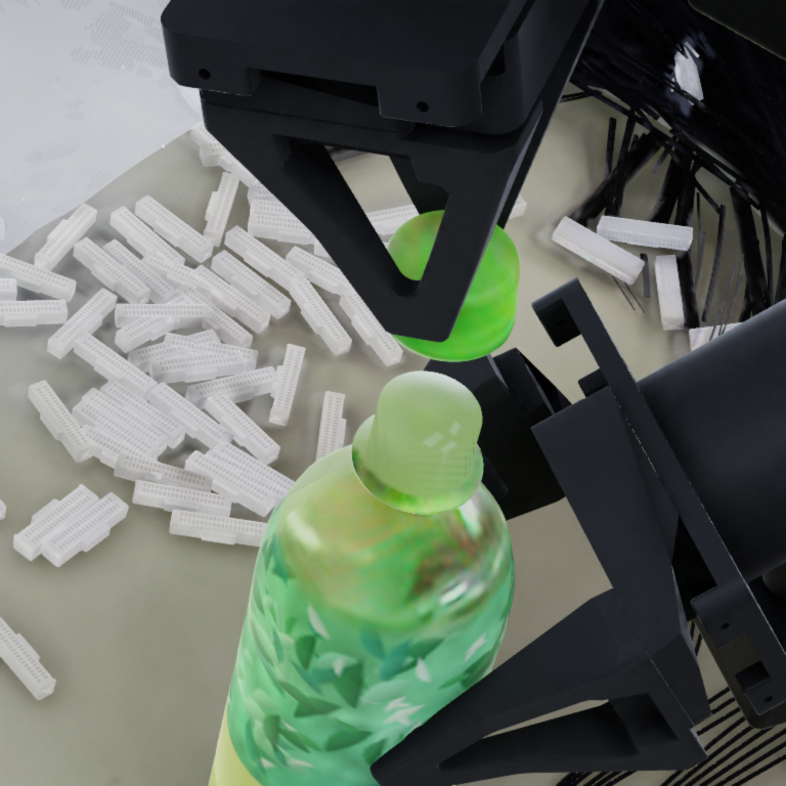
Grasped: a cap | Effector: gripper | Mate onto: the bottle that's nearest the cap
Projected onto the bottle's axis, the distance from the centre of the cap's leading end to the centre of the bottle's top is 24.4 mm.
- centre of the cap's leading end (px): [447, 314]
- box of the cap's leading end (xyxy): [380, 268, 514, 362]
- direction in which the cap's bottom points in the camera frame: [-0.08, 0.69, 0.72]
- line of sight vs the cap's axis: 46 degrees
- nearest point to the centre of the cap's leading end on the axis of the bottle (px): [451, 340]
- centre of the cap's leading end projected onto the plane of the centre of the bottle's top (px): [426, 386]

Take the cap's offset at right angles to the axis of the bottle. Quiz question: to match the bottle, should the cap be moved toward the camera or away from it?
Toward it

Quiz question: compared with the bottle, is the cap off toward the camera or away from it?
Away from it

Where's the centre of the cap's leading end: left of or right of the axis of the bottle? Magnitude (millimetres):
2.4 mm left

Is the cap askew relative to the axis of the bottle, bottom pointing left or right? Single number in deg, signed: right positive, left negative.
6

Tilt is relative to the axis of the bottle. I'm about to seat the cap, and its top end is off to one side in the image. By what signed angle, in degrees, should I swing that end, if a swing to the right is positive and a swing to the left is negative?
6°
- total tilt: 6 degrees
